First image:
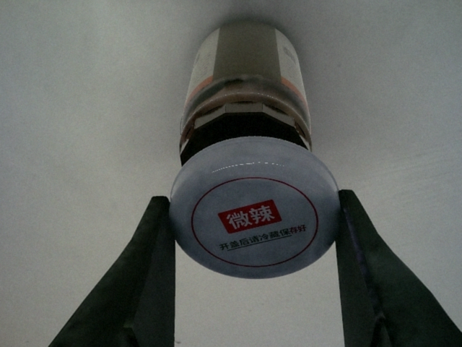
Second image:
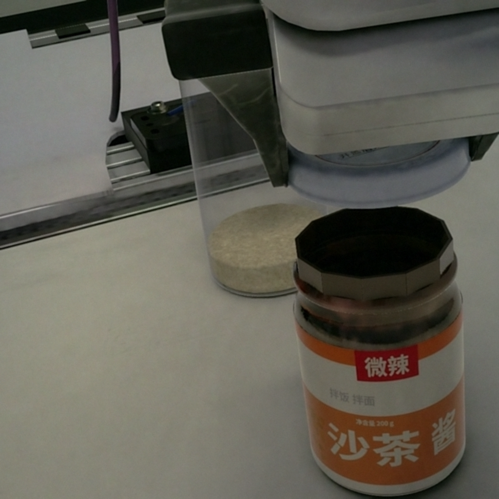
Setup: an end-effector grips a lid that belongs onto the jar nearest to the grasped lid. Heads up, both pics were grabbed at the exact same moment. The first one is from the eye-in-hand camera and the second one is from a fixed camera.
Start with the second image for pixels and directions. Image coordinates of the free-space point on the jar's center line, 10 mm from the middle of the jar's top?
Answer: [370, 213]
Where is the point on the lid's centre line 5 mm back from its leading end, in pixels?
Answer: [375, 153]
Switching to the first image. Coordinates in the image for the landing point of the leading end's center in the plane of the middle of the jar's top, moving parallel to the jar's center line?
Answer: [253, 163]
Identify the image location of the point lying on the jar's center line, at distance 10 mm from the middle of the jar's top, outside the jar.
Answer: [245, 183]
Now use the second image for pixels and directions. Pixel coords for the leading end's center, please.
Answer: [376, 166]
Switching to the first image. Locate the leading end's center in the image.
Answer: [254, 205]
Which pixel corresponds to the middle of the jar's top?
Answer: [245, 168]
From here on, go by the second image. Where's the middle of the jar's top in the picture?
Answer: [371, 238]
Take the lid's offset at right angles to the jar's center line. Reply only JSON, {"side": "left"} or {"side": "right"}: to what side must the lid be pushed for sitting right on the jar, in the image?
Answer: {"side": "left"}
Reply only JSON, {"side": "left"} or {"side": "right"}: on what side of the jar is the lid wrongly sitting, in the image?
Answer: {"side": "right"}
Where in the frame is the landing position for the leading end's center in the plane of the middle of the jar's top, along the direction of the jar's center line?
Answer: [380, 233]
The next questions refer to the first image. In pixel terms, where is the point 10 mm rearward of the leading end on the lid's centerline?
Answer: [254, 224]
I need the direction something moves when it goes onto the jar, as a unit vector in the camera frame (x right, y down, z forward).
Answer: [0.03, -0.61, 0.79]
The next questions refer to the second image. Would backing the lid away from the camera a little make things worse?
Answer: Yes
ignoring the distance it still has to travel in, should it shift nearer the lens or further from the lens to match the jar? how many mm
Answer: nearer the lens, 2.9 mm
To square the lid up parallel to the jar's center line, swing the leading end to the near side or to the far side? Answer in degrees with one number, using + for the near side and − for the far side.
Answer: 1
